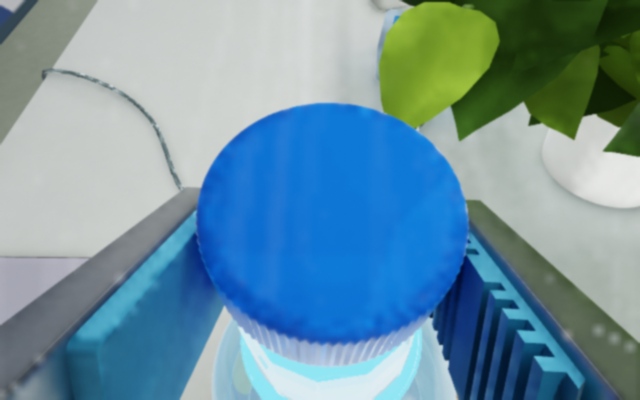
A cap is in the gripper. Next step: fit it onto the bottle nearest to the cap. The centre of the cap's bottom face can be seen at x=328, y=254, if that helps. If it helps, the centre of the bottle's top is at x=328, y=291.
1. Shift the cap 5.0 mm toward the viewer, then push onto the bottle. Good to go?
Not yet. Tilt the cap's tail end 3 deg to the left and 7 deg away from the viewer, pivoting on its bottom. Then make that move, and push it straight on.
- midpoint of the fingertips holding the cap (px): x=329, y=248
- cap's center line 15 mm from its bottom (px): x=331, y=216
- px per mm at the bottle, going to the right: 5.2
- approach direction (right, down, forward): [0.04, 0.61, 0.79]
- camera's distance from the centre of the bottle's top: 8.3 cm
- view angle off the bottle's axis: 25 deg
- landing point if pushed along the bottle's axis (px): x=328, y=268
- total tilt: 8 deg
